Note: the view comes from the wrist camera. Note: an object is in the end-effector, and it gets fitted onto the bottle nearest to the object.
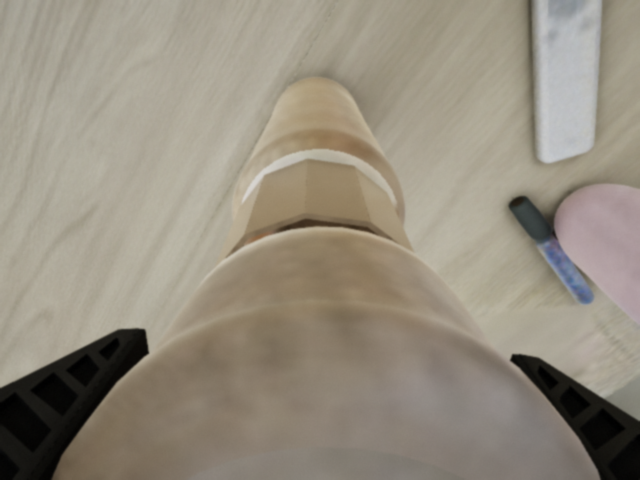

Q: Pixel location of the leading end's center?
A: (323, 364)

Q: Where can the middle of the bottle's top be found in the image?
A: (318, 312)

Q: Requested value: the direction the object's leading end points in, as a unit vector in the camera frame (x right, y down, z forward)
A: [0.00, -0.30, 0.95]

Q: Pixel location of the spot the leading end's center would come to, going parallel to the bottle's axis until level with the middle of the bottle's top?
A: (321, 312)

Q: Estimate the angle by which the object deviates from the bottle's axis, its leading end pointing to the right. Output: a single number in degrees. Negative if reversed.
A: 1

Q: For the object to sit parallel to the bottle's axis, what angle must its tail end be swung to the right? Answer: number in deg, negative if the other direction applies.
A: 1

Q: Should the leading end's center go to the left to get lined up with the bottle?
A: Yes

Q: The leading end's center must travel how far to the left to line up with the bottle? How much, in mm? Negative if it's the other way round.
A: 0.9

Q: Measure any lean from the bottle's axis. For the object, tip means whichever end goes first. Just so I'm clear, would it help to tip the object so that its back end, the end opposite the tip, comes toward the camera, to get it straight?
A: No

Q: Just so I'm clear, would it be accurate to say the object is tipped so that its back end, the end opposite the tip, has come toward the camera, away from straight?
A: Yes
